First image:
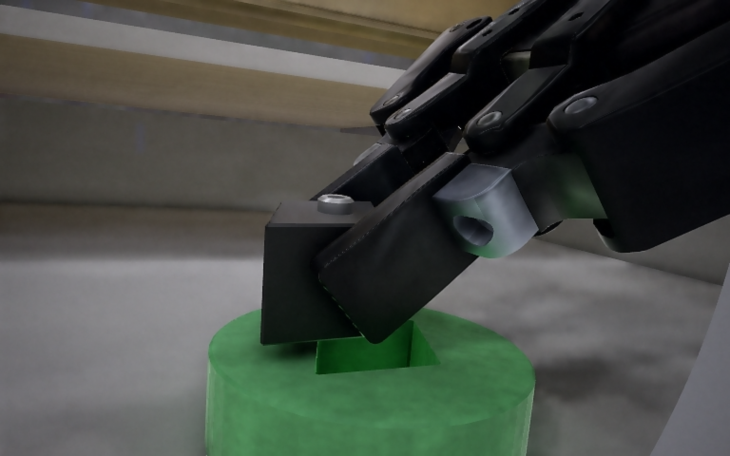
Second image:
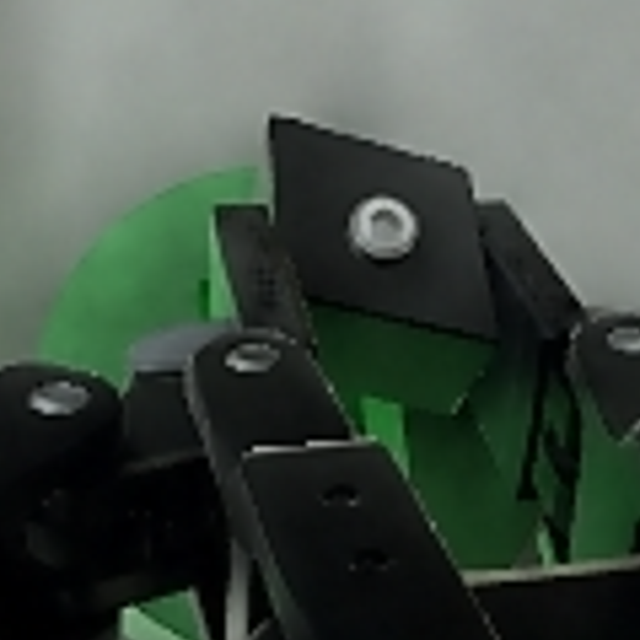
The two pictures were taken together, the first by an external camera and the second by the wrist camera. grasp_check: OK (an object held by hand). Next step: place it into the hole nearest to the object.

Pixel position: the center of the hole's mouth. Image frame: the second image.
(304, 400)

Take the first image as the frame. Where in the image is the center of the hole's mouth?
(372, 343)

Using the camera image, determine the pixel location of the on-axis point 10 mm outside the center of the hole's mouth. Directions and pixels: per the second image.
(322, 375)

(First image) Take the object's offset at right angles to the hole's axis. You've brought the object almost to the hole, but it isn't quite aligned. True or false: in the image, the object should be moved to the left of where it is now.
False

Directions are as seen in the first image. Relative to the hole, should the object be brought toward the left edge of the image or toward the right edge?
It should be brought toward the right edge.

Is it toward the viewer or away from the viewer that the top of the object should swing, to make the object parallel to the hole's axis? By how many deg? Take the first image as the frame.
Away, 5°

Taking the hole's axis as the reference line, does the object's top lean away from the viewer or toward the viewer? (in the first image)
Toward

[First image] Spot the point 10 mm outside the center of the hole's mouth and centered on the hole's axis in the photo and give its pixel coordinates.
(375, 300)

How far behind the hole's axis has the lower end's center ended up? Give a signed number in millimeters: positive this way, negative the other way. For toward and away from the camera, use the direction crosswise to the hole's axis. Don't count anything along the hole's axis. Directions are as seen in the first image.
1.4

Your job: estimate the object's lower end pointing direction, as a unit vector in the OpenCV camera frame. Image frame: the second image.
[0.00, 0.54, 0.84]

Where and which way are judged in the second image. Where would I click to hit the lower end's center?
(349, 309)

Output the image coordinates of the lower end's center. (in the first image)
(319, 316)

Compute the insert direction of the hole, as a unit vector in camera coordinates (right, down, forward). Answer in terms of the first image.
[-0.08, 0.99, 0.14]

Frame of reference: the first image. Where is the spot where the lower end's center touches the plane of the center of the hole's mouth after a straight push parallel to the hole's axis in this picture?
(318, 337)

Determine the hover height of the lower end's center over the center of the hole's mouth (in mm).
4.9 mm

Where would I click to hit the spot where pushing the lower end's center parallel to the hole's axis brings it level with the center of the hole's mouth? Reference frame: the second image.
(340, 323)

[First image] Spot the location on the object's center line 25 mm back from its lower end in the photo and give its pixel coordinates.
(326, 210)

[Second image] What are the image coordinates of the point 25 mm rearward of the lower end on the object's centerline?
(383, 223)

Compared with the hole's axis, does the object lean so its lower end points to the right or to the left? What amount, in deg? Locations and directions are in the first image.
0°
